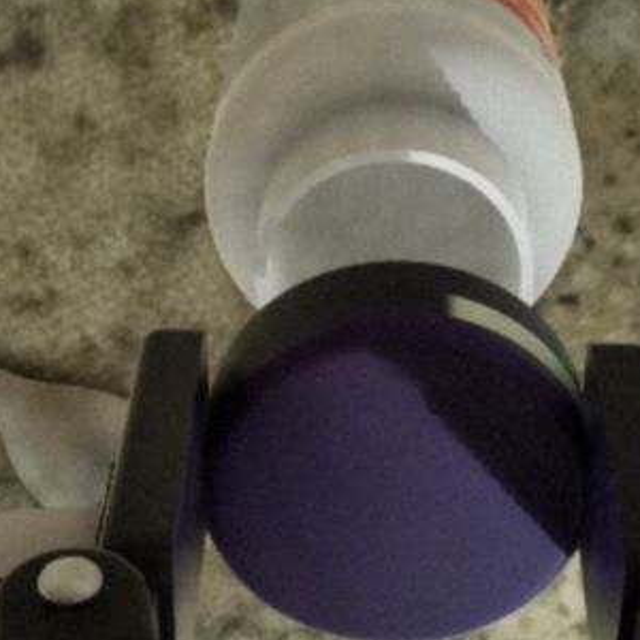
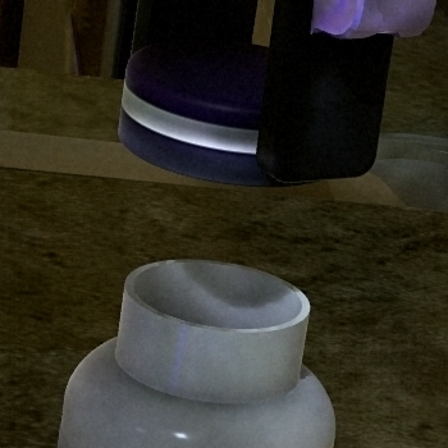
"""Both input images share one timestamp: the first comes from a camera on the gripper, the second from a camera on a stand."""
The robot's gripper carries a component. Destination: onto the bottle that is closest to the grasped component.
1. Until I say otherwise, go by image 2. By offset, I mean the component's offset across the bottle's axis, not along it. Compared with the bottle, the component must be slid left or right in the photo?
Right
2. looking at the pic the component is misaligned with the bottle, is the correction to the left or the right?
to the right
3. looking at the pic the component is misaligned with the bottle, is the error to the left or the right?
to the left
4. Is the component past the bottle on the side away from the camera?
No
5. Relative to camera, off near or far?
Near
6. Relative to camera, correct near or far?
Far
